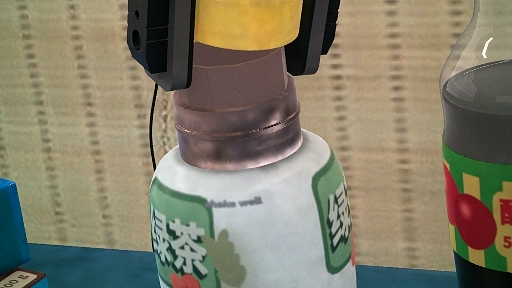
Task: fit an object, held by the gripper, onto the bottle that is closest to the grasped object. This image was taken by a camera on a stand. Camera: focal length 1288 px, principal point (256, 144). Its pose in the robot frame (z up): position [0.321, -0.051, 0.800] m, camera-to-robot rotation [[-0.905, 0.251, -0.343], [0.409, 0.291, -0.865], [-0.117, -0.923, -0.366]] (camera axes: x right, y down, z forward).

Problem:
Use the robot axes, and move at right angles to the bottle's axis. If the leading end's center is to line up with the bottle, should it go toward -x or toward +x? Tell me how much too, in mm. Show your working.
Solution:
Move to the right ≈ -2.7 mm, along [-0.93, 0.36, 0.00]
Move further from the camera ≈ -1.6 mm, along [-0.36, -0.93, 0.00]
x: -2.7 × -0.93 + -1.6 × -0.36 = 3.1 mm
Answer: 3.1 mm +x
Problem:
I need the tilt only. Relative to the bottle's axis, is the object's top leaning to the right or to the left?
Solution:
right
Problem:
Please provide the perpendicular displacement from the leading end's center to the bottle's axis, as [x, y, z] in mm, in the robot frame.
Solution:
[3.1, 0.6, 0.0]
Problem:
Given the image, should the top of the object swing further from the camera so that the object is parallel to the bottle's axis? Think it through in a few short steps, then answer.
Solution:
If it were straight, the object would be seen about 74° from end-on
It's seen about 68° from end-on
Its top leans 74 - 68 = 6° nearer to the camera, so its leading end points further from the camera
Answer: yes
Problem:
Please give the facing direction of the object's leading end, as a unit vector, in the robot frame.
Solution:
[0.17, -0.18, -0.97]
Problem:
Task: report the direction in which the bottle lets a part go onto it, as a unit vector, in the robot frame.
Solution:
[0.00, 0.00, -1.00]
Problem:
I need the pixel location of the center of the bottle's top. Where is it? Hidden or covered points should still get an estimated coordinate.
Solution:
(228, 49)
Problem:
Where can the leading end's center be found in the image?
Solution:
(234, 24)
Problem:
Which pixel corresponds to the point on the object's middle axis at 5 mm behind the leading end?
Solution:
(235, 9)
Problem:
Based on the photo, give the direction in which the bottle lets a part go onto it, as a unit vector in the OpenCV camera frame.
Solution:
[0.12, 0.92, 0.37]
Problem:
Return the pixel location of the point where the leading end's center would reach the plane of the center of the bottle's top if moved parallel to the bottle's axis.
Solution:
(237, 46)
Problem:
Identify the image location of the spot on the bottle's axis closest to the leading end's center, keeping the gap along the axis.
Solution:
(225, 27)
